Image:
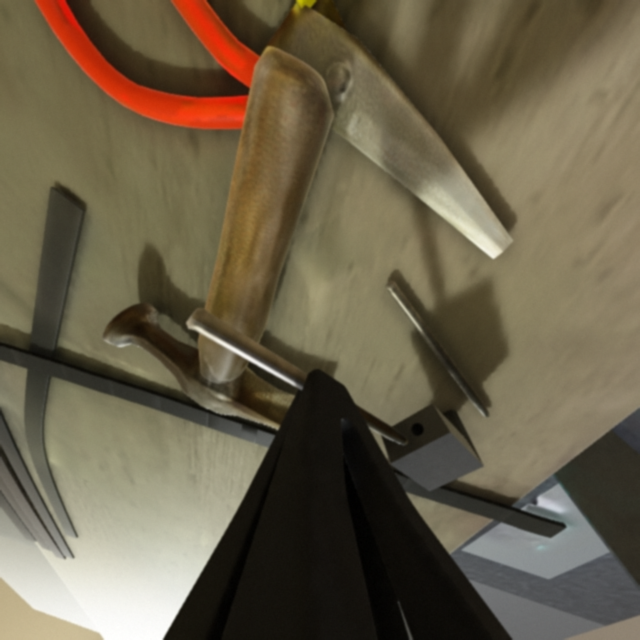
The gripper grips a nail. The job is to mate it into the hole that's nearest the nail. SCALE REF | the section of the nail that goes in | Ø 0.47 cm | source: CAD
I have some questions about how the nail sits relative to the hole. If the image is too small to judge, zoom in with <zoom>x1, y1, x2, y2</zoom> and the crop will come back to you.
<zoom>340, 390, 440, 490</zoom>
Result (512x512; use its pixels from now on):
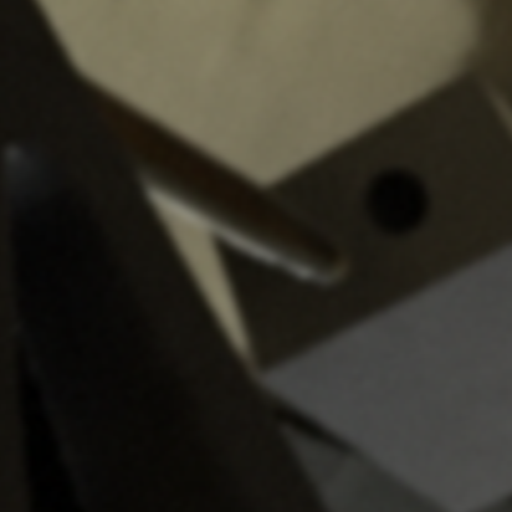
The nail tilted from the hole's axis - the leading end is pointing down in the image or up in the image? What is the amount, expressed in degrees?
Up, 4°
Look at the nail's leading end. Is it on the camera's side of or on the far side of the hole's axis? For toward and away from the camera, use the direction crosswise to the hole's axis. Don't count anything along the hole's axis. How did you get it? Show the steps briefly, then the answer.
Leading end at (327, 260), hole at (396, 201)
Gap along the axis ≈ 1.0 mm
Pushed straight in, it lands at (333, 265)
Its miss has a component of 13.4 px away from the camera
Scale that way ≈ 11.88 px/mm
Offset = 13.4 / 11.88 = 1.1 mm
Answer: Far side
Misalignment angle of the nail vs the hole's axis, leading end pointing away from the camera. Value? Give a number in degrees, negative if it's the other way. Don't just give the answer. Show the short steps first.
Leading end at (327, 260)
20 mm back along its center line: (200, 185)
If it were straight, that would be at (195, 153)
The difference has a component of 21.6 px towards the camera
At about 11.46 px/mm, that's 21.6 / 11.46 = 1.9 mm
Its tail end leans asin(1.9 / 20) = 5° that way, so its leading end points away from the camera
Answer: +5
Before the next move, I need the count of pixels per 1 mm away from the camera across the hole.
11.9
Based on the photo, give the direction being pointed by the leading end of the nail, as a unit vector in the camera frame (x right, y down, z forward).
[0.66, 0.55, 0.50]
